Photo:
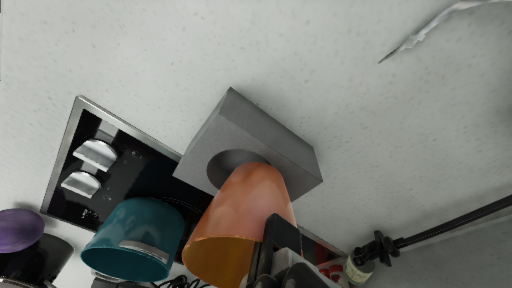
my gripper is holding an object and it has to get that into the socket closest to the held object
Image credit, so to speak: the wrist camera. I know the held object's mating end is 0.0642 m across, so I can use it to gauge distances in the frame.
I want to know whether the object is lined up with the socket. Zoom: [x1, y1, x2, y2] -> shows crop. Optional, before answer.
[140, 58, 370, 288]
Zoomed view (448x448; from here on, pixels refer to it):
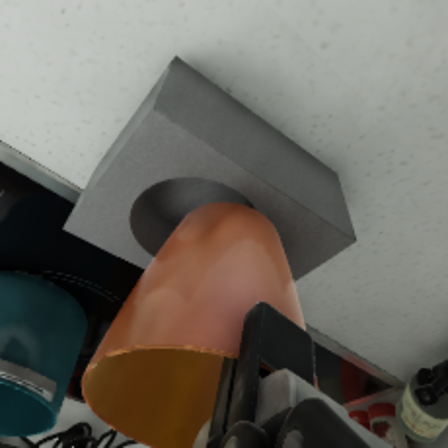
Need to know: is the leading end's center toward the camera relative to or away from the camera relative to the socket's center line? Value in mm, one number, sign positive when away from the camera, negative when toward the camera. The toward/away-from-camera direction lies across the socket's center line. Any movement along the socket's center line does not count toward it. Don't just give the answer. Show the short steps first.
Leading end at (228, 239), socket at (195, 228)
Gap along the axis ≈ 2.5 mm
Pushed straight in, it lands at (229, 236)
Its miss has a component of 3.5 px away from the camera
Scale that way ≈ 1.39 px/mm
Offset = 3.5 / 1.39 = 2.5 mm
So: 2.5
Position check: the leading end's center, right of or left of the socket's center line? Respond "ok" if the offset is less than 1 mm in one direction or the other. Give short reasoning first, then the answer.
Leading end at (228, 239), socket at (195, 228)
Gap along the axis ≈ 2.5 mm
Pushed straight in, it lands at (229, 236)
Its miss has a component of 34.2 px right
Scale that way ≈ 2.01 px/mm
Offset = 34.2 / 2.01 = 17.0 mm
So: Right
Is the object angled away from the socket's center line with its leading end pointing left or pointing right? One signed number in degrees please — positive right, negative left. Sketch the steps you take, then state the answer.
Leading end at (228, 239)
50 mm back along its center line: (212, 333)
If it were straight, that would be at (222, 336)
The difference has a component of 10.1 px left
At about 2.57 px/mm, that's 10.1 / 2.57 = 3.9 mm
Its back end leans asin(3.9 / 50) = 4° that way, so its leading end points right
So: 4
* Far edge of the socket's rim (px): (192, 270)
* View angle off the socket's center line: 47°
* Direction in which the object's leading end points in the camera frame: [0.13, -0.57, 0.81]
